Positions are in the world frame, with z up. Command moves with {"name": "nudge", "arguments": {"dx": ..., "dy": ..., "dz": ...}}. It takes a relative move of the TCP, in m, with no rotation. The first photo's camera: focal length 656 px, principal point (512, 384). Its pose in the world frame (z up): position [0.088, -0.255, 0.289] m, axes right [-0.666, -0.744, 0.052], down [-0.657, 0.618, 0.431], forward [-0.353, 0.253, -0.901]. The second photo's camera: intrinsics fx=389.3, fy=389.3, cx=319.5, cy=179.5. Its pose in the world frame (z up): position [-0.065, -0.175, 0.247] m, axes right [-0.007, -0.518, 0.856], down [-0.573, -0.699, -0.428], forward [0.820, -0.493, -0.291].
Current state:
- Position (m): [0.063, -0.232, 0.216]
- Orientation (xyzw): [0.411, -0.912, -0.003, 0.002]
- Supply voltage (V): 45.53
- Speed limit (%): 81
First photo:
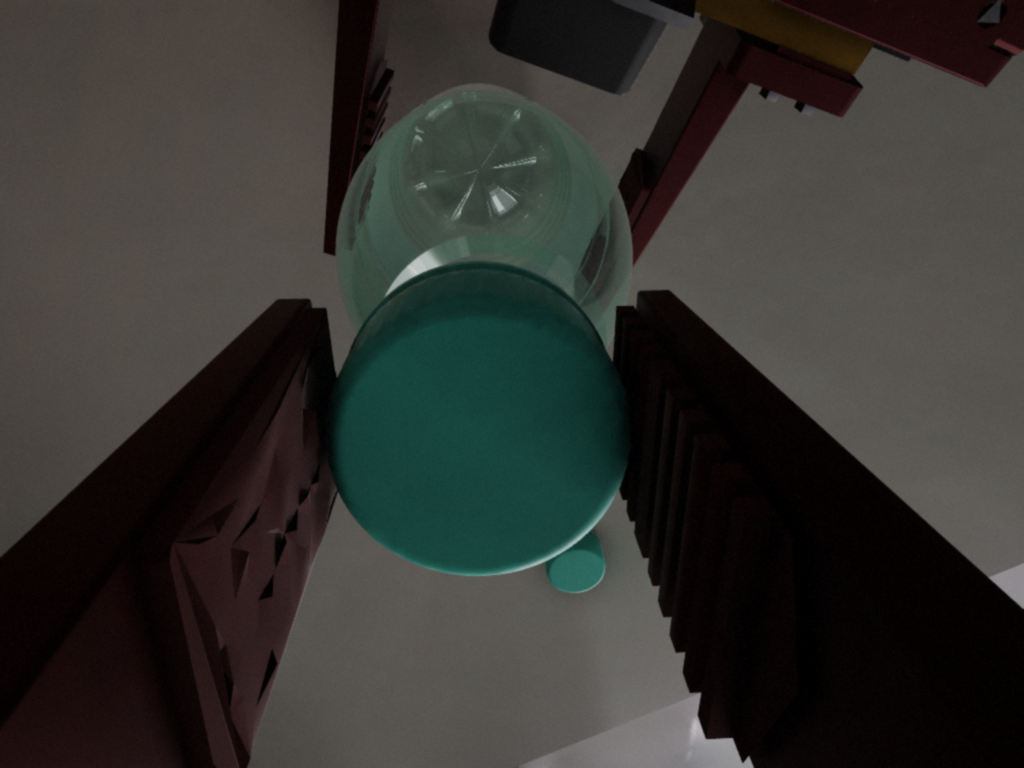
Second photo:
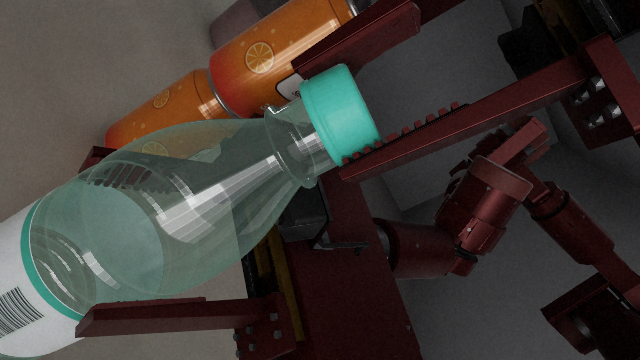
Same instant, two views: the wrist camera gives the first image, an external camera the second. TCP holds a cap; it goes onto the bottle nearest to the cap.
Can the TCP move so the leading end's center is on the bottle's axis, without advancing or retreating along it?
{"name": "nudge", "arguments": {"dx": -0.001, "dy": -0.002, "dz": 0.000}}

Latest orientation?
[0.411, -0.912, -0.003, 0.002]

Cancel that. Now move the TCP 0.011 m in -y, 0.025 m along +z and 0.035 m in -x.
{"name": "nudge", "arguments": {"dx": -0.035, "dy": -0.011, "dz": 0.025}}
